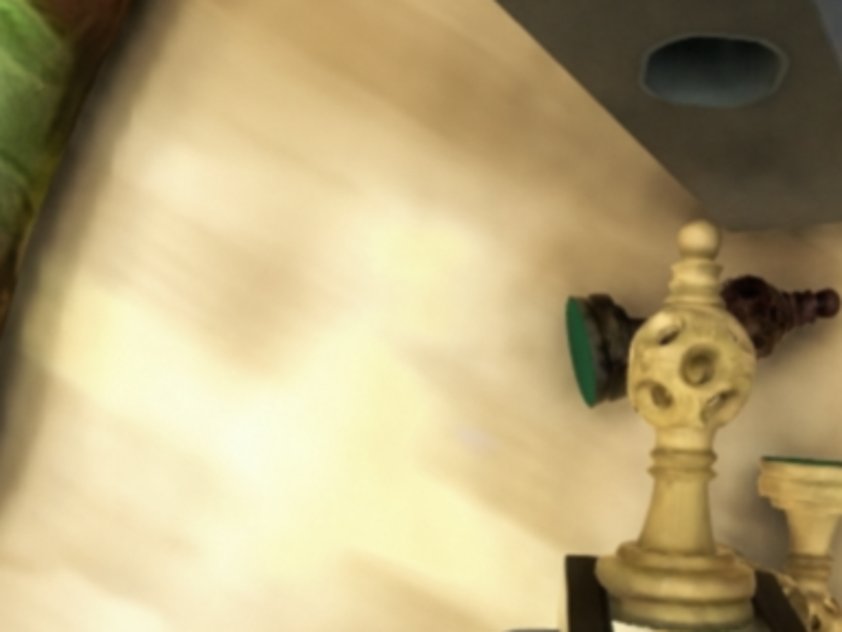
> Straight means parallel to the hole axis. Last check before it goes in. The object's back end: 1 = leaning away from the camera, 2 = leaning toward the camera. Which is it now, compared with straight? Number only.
1
